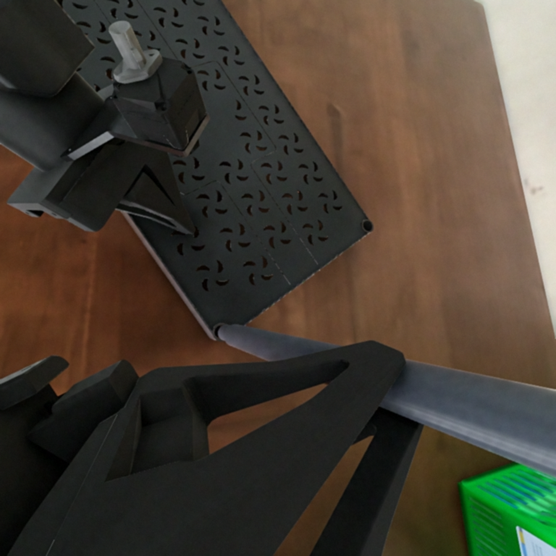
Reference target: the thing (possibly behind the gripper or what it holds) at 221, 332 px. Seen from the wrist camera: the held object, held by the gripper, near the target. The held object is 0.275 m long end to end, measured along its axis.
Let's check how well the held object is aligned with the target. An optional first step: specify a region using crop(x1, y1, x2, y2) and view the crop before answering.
crop(160, 270, 260, 370)
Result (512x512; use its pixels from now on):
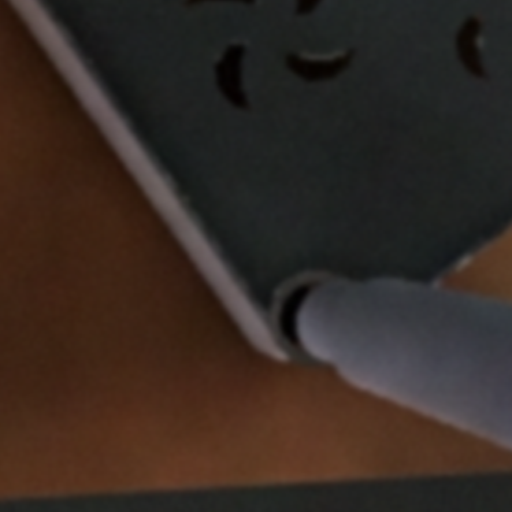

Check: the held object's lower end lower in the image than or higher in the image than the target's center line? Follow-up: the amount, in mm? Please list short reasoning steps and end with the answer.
Leading end at (336, 319), target at (317, 317)
Gap along the axis ≈ 30.0 mm
Pushed straight in, it lands at (317, 316)
Its miss has a component of 1.1 px up in the image
Scale that way ≈ 5.79 px/mm
Offset = 1.1 / 5.79 = 0.2 mm
So: higher, 0.2 mm

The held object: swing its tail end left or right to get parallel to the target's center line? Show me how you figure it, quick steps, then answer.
Leading end at (336, 319)
50 mm back along its center line: (480, 363)
If it were straight, that would be at (383, 327)
The difference has a component of 100.4 px right
At about 8.16 px/mm, that's 100.4 / 8.16 = 12.3 mm
Its tail end leans asin(12.3 / 50) = 14° that way, so its leading end points left
So: left

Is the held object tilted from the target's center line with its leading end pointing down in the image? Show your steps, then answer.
Leading end at (336, 319)
50 mm back along its center line: (480, 363)
If it were straight, that would be at (383, 327)
The difference has a component of 37.3 px down in the image
At about 8.44 px/mm, that's 37.3 / 8.44 = 4.4 mm
Its tail end leans asin(4.4 / 50) = 5° that way, so its leading end points up in the image
So: no

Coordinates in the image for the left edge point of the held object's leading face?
(297, 321)

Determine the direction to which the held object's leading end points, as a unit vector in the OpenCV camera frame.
[-0.53, 0.07, 0.85]

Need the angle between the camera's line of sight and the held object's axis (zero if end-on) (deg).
22 degrees
